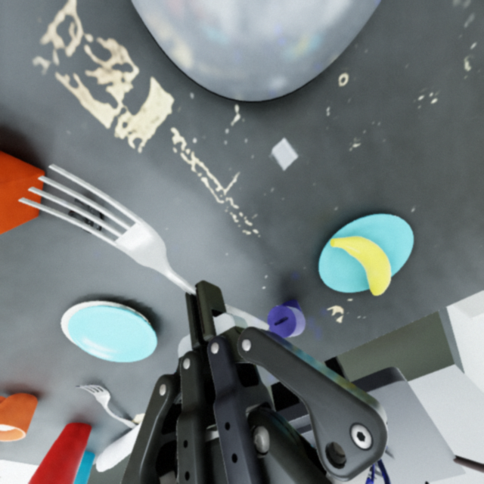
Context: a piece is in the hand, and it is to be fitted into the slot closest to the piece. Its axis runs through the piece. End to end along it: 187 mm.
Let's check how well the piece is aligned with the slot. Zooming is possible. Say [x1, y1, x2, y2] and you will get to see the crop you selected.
[230, 280, 330, 380]
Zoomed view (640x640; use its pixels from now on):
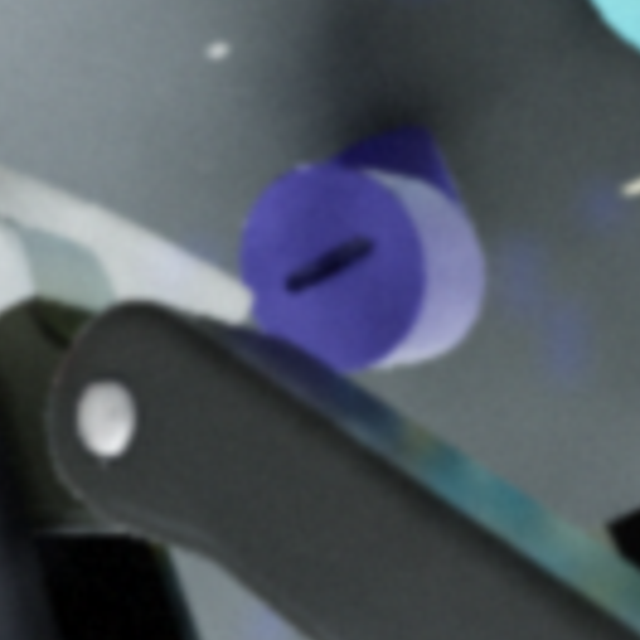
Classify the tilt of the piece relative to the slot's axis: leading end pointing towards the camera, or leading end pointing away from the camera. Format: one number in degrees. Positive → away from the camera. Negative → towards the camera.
-6
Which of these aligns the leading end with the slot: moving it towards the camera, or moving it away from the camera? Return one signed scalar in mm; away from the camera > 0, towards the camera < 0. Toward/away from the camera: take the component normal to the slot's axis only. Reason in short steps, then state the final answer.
Leading end at [223, 326], slot at [327, 264]
Gap along the axis ≈ 19.4 mm
Pushed straight in, it lands at [273, 322]
Its miss has a component of 59.0 px away from the camera
Scale that way ≈ 5.85 px/mm
Offset = 59.0 / 5.85 = 10.1 mm
So: -10.1
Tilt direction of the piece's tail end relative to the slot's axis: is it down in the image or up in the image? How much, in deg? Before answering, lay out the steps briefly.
Leading end at [223, 326]
50 mm back along its center line: [24, 204]
If it were straight, that would be at [46, 338]
The difference has a component of 135.6 px up in the image
At about 8.84 px/mm, that's 135.6 / 8.84 = 15.3 mm
Its tail end leans asin(15.3 / 50) = 18° that way, so its leading end points down in the image
So: up, 18°
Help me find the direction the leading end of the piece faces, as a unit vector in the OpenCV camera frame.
[0.57, 0.57, 0.59]
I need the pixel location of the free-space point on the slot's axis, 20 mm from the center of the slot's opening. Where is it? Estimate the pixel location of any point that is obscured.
[280, 263]
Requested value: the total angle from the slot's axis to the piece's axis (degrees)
19°
